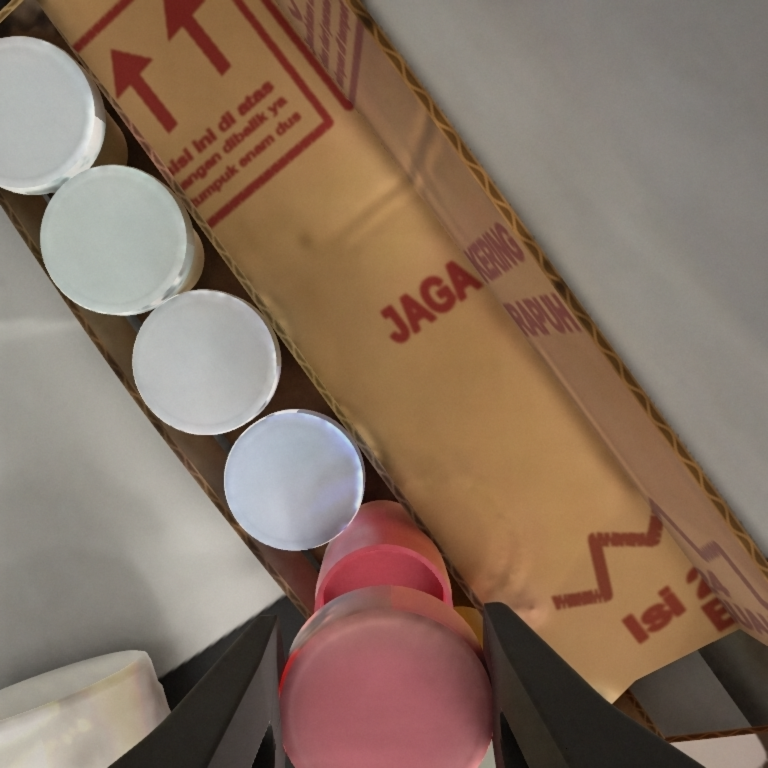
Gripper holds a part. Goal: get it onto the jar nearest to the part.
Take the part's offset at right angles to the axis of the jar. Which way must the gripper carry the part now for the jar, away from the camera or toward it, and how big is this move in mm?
Toward the camera, 2.3 mm.
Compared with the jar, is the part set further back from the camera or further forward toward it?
Further back
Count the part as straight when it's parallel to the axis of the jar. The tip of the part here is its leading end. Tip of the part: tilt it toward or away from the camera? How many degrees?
Away, 3°
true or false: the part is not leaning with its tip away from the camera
true
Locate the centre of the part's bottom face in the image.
(386, 683)
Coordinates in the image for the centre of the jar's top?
(383, 613)
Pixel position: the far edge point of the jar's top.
(385, 681)
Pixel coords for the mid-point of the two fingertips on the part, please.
(383, 641)
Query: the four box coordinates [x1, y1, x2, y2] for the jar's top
[314, 545, 452, 681]
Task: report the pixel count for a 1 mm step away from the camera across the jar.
5.5
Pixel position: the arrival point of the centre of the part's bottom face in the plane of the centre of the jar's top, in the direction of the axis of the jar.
(384, 625)
